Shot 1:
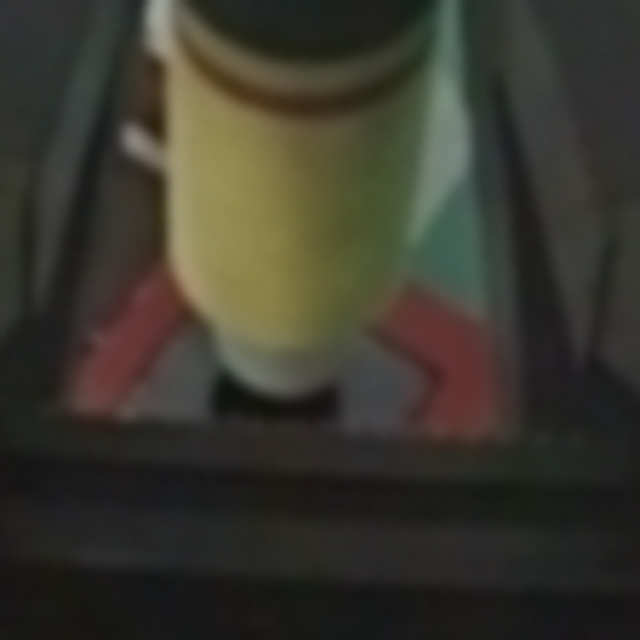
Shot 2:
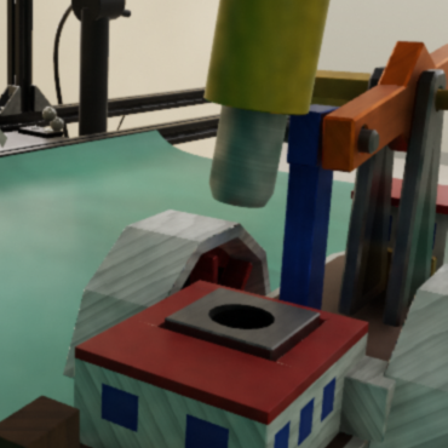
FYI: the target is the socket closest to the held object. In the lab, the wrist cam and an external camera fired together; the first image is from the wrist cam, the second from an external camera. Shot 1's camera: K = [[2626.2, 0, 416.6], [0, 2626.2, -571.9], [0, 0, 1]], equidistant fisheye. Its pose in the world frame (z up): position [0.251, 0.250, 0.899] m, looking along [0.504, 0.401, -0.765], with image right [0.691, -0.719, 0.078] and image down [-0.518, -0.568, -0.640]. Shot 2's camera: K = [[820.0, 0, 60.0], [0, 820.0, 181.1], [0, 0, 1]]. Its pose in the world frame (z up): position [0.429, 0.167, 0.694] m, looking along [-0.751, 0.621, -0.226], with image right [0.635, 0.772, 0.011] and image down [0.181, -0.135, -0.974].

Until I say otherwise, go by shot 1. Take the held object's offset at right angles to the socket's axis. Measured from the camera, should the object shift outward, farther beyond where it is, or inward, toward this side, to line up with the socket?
Outward
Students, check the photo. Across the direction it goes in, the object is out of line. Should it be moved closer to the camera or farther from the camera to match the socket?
Farther
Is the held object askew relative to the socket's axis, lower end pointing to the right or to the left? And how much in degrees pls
1° right
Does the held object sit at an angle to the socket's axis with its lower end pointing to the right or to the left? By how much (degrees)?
1° right
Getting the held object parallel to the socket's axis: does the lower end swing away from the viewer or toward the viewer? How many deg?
6° away
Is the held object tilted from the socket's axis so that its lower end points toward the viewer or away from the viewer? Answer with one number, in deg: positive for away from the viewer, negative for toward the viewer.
-6
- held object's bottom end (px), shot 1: (287, 343)
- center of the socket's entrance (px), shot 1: (276, 407)
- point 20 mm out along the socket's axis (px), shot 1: (282, 346)
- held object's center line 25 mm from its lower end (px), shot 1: (293, 224)
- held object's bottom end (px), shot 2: (238, 200)
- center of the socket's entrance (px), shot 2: (241, 316)
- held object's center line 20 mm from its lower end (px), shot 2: (254, 110)
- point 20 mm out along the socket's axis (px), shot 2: (246, 231)
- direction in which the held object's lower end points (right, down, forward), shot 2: [-0.12, 0.97, 0.22]
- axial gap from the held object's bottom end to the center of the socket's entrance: 27.0 mm
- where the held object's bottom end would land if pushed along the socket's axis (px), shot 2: (231, 316)
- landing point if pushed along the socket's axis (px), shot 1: (278, 426)
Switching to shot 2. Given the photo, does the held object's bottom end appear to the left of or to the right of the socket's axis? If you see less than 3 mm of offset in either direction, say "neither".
neither
